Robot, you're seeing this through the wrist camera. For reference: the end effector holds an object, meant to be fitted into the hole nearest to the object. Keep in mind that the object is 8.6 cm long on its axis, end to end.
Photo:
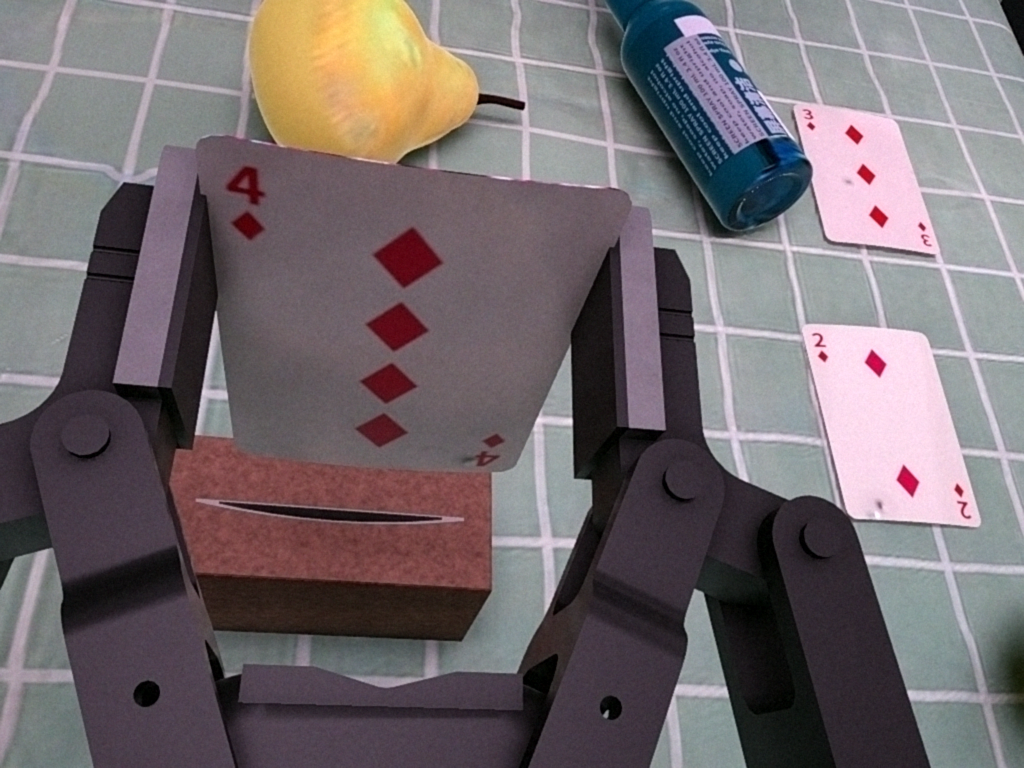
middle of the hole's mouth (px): (332, 515)
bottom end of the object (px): (377, 464)
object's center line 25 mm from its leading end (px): (386, 404)
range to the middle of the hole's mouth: 24.9 cm
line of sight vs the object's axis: 26.2°
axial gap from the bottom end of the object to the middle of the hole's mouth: 58.0 mm
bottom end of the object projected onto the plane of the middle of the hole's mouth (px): (357, 562)
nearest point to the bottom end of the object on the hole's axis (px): (345, 407)

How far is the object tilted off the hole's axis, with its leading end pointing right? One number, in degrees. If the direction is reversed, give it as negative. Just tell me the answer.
1.1

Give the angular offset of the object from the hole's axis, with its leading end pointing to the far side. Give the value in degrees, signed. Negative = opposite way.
-0.1

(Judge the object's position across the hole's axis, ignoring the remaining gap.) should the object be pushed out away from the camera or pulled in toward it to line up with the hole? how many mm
pushed out away from the camera, 12.1 mm

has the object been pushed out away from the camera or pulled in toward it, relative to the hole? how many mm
pulled in toward the camera, 12.1 mm
